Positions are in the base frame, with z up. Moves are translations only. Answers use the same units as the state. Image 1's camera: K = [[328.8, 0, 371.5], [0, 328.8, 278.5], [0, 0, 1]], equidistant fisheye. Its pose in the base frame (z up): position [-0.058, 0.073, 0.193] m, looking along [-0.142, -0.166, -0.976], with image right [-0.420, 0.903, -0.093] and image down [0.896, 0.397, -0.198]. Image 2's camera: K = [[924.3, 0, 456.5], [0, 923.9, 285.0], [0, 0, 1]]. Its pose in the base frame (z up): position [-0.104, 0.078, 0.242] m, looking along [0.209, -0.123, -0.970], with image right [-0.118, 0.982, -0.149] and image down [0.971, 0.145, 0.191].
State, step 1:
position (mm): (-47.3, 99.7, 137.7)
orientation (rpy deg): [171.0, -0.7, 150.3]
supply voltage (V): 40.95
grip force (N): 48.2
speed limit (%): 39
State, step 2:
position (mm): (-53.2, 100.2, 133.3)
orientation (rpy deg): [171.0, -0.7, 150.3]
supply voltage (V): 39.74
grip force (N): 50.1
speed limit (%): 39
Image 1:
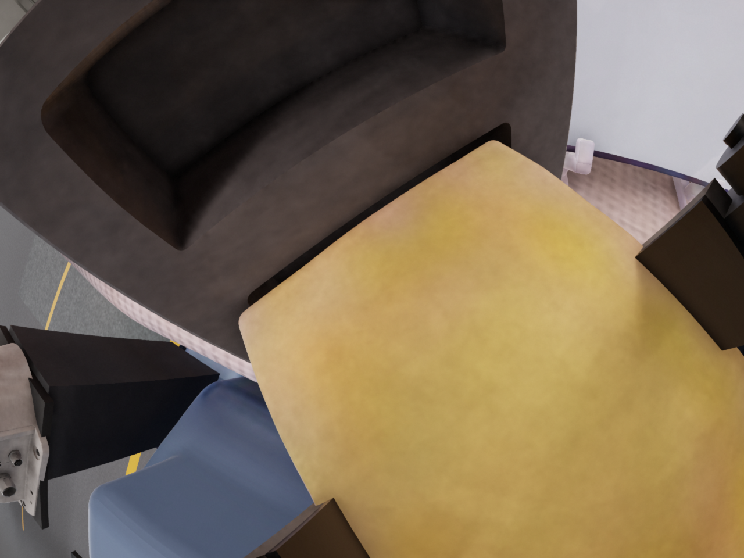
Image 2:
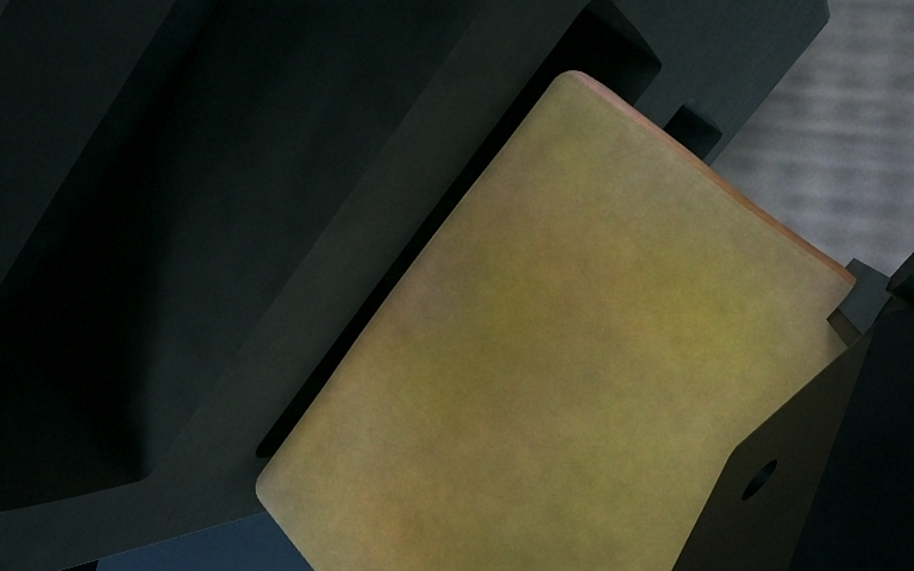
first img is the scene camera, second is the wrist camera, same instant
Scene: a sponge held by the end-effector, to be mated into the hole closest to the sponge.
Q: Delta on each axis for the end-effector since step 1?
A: (-5.9, 0.5, -4.4)
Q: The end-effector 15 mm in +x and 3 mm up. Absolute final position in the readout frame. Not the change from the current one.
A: (-38.2, 100.2, 136.3)
